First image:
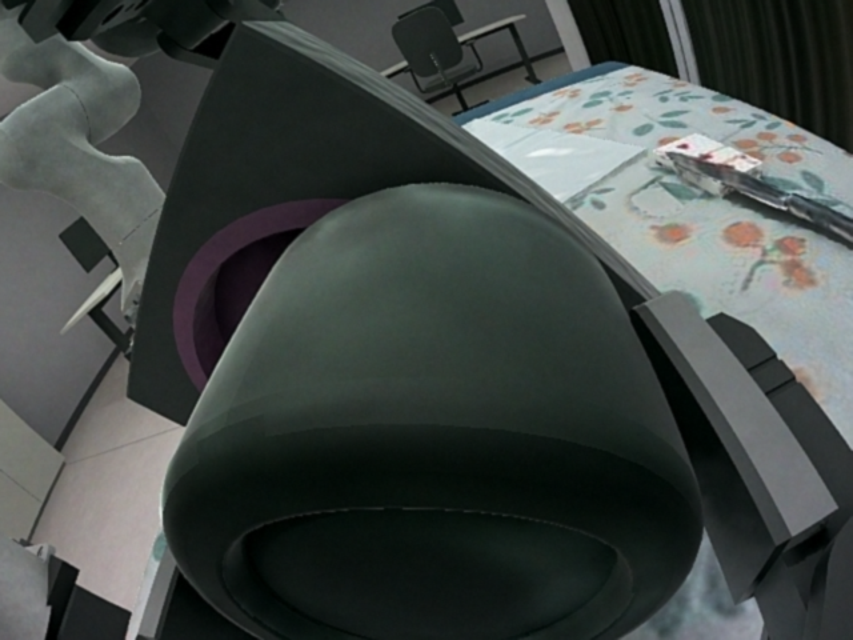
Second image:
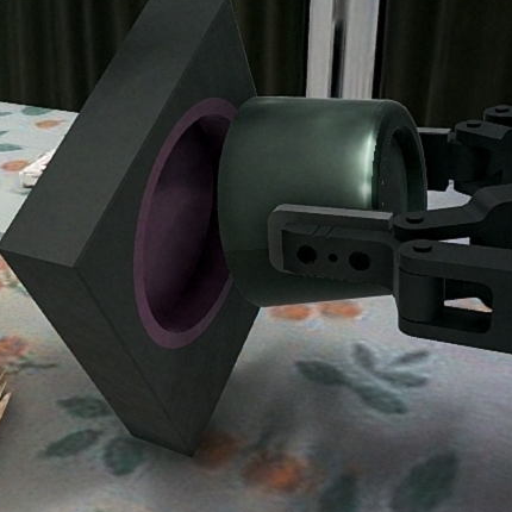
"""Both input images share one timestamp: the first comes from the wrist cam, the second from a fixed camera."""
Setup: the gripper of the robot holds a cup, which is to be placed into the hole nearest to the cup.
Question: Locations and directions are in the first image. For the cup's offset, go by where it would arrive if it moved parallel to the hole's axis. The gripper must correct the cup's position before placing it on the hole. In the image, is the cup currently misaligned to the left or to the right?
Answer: To the right
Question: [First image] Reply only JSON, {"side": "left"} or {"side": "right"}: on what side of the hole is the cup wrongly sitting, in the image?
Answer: {"side": "right"}
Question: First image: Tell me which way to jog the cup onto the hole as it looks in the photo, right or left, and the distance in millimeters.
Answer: Left, 20.9 millimeters
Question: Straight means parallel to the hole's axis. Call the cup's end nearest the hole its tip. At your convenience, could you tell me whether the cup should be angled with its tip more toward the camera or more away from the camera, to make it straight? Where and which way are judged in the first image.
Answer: Toward
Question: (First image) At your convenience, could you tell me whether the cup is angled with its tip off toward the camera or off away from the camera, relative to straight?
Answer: Away
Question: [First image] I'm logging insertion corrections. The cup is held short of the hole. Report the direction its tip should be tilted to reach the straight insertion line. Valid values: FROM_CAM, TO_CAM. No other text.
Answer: TO_CAM
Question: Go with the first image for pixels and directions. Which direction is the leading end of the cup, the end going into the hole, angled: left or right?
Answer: right
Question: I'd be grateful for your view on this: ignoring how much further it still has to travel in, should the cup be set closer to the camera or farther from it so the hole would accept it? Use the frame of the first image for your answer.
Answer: farther
